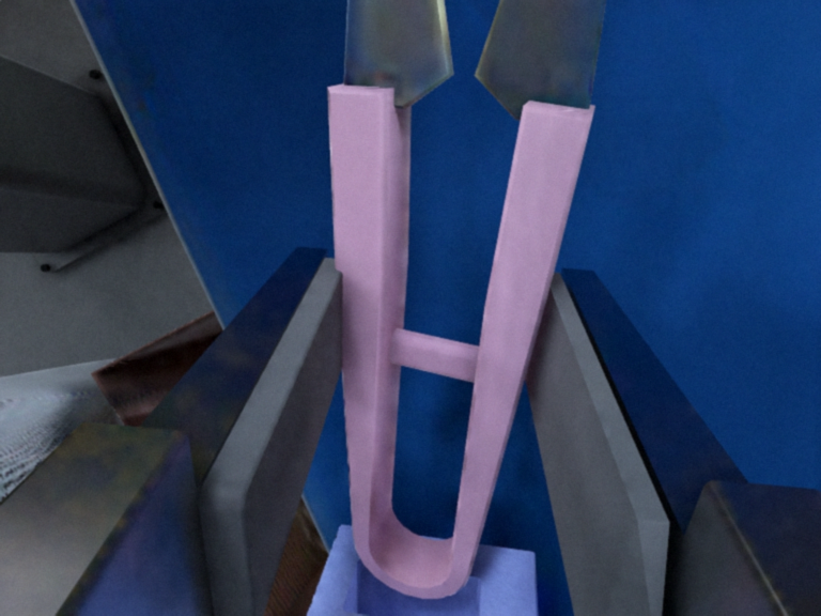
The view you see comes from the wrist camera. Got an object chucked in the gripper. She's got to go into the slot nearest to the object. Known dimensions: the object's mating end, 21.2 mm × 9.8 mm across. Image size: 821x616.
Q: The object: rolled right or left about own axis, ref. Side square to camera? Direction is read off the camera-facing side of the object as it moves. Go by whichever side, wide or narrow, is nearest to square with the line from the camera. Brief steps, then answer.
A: Across its leading end, its midline runs from (387, 562) to (443, 581)
Square to the camera, that would run from (385, 568) to (444, 575)
So it's rolled about 13° left
Answer: Left
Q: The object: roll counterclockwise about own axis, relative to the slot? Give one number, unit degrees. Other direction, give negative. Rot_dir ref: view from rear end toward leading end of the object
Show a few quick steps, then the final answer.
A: Across its leading end, its midline runs from (387, 562) to (443, 581)
Matched to the slot, that would run from (385, 566) to (443, 577)
So it's rolled about 9° clockwise
Answer: -9
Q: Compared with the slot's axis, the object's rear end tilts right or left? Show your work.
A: Leading end at (414, 572)
50 mm back along its center line: (440, 313)
If it were straight, that would be at (426, 298)
The difference has a component of 13.8 px right
At about 7.53 px/mm, that's 13.8 / 7.53 = 1.8 mm
Its rear end leans asin(1.8 / 50) = 2° that way, so its leading end points left
Answer: Right
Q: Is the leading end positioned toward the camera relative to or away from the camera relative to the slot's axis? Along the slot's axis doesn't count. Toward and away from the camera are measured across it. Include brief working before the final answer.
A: Leading end at (414, 572), slot at (414, 593)
Gap along the axis ≈ 2.8 mm
Pushed straight in, it lands at (414, 584)
Its miss has a component of 9.7 px away from the camera
Scale that way ≈ 4.93 px/mm
Offset = 9.7 / 4.93 = 2.0 mm
Answer: Away
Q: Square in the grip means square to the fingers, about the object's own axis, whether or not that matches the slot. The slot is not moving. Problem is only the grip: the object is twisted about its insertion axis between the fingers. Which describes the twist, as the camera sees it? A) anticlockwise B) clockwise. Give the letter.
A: B
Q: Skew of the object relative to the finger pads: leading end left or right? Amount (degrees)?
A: 0 deg
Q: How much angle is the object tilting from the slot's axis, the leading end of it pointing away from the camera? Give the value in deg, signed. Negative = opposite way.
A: 5
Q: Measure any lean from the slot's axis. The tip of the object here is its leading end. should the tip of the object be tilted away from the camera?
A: no
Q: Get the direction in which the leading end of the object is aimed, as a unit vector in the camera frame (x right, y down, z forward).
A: [-0.06, 0.88, 0.46]
